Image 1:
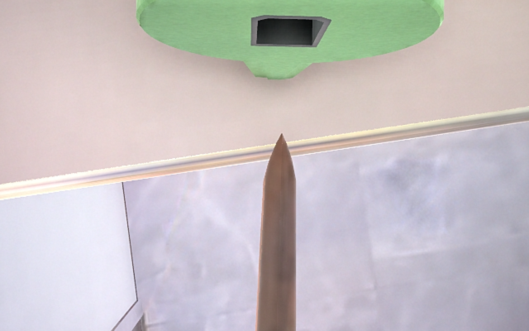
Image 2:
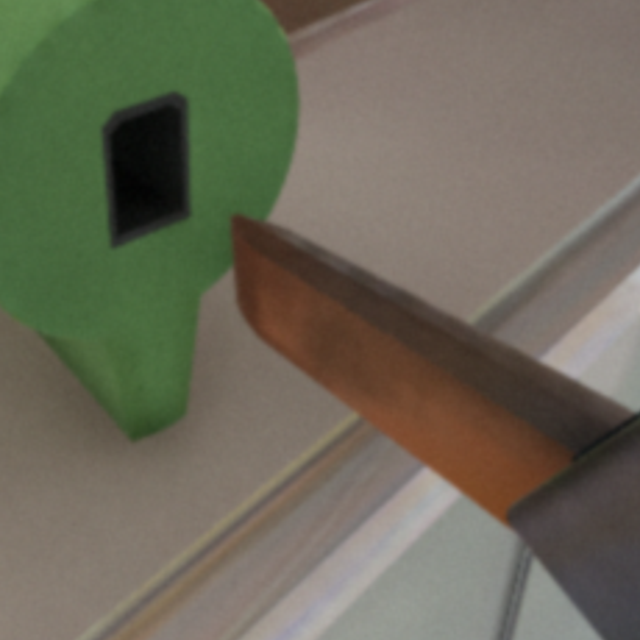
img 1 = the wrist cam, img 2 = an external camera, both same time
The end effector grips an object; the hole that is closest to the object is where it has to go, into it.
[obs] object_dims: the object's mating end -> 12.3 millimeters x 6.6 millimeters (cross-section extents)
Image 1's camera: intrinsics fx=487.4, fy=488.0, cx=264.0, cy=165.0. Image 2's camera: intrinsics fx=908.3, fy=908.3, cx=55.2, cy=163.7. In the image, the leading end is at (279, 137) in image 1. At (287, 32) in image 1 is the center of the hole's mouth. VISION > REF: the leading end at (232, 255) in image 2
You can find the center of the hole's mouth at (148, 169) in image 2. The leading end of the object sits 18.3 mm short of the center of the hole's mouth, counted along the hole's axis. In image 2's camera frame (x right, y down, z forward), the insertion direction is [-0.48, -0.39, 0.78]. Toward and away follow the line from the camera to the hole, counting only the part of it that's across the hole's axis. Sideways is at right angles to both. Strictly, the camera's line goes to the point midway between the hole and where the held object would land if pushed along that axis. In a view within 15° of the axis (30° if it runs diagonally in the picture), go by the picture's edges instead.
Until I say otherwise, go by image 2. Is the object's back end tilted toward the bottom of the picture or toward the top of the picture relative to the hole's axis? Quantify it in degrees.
up, 3.1 deg
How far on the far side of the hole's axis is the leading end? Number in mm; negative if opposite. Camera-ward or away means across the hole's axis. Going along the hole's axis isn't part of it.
1.4
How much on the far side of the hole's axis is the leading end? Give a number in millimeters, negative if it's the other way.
1.4
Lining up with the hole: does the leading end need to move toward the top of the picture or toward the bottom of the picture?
up
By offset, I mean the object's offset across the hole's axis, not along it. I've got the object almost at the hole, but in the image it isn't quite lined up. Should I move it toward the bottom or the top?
top
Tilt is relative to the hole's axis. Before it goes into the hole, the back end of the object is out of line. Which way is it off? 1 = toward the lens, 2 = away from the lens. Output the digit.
1
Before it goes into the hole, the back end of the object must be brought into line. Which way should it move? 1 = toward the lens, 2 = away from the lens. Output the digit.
2
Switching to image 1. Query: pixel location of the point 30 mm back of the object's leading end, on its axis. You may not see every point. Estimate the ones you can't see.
(275, 306)
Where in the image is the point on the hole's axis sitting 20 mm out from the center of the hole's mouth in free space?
(285, 146)
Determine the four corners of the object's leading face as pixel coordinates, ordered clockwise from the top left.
(277, 131), (286, 132), (281, 142), (273, 142)
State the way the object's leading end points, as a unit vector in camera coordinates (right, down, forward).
[0.03, -0.99, 0.10]
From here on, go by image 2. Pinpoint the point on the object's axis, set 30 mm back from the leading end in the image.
(445, 390)
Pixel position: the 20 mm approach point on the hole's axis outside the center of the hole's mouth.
(248, 240)
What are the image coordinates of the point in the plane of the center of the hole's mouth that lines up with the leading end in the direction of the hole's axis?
(143, 189)
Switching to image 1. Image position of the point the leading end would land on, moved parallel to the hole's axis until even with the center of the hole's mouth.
(281, 36)
